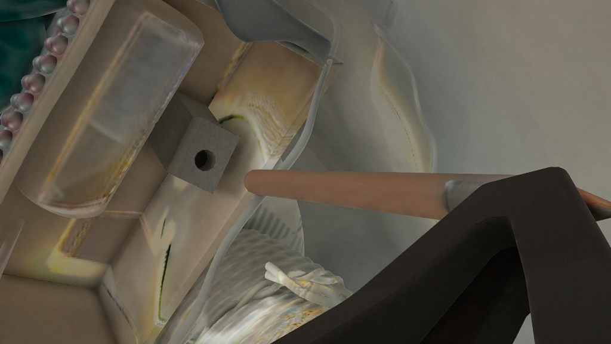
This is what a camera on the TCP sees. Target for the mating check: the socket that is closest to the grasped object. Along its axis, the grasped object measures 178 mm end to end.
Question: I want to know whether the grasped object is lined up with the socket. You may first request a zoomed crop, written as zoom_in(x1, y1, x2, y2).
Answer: zoom_in(180, 130, 300, 250)
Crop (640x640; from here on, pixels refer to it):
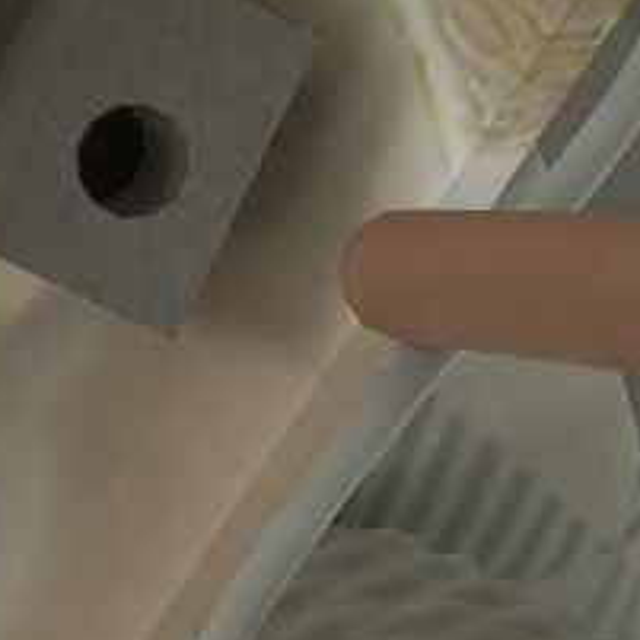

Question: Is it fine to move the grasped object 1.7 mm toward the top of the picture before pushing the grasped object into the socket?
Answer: No. Swing the grasped object's tail end 5 degrees toward the bottom of the picture, pivoting on its leading end. Then make that move, and guide it straight in.

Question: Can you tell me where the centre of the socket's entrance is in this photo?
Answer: (133, 160)

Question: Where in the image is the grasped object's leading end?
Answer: (403, 274)

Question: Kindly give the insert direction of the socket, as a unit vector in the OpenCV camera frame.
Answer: [-0.37, -0.10, 0.92]

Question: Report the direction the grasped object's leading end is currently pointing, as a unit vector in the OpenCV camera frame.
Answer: [-0.36, -0.01, 0.93]

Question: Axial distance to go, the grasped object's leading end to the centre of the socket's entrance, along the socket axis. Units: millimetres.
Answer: Hard to tell when looking along the axis: roughly 62 to 96 mm. A side view would help.

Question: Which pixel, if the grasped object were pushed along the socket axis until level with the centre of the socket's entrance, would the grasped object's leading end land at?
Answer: (138, 178)

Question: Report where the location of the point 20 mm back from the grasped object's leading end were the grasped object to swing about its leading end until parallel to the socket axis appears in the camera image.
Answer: (494, 306)
